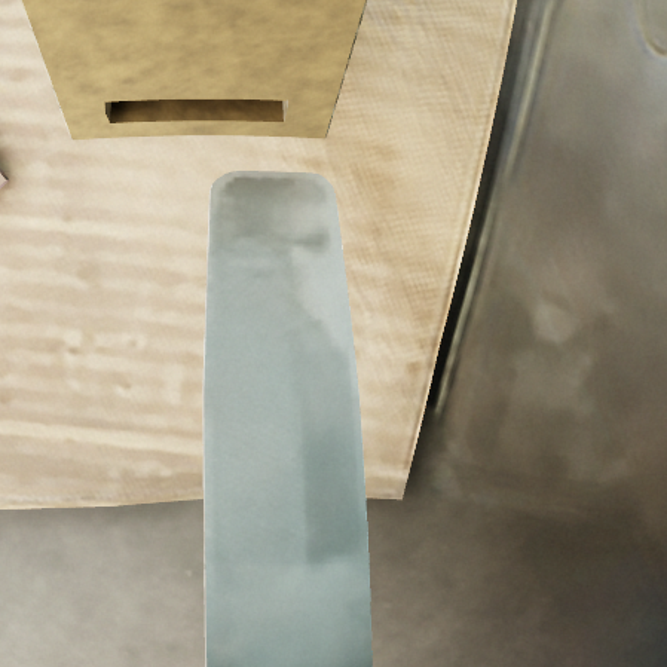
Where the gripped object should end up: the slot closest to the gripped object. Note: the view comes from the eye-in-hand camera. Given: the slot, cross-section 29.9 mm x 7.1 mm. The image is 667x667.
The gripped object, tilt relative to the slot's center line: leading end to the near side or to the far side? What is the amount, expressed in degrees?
Far side, 11 degrees

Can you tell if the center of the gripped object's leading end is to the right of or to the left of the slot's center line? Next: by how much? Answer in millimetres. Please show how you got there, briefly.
Leading end at (273, 172), slot at (196, 110)
Gap along the axis ≈ 2.8 mm
Pushed straight in, it lands at (273, 160)
Its miss has a component of 76.1 px right
Scale that way ≈ 5.74 px/mm
Offset = 76.1 / 5.74 = 13.3 mm
Answer: Right, 13.3 mm

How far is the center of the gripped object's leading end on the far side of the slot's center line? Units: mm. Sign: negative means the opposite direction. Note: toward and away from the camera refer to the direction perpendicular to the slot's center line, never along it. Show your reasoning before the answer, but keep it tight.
Leading end at (273, 172), slot at (196, 110)
Gap along the axis ≈ 2.8 mm
Pushed straight in, it lands at (273, 160)
Its miss has a component of 50.2 px to the far side
Scale that way ≈ 2.74 px/mm
Offset = 50.2 / 2.74 = 18.3 mm
Answer: 18.3
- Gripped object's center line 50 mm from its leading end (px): (285, 421)
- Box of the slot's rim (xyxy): [102, 100, 289, 123]
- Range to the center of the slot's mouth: 12.9 cm
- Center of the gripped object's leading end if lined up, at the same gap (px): (195, 124)
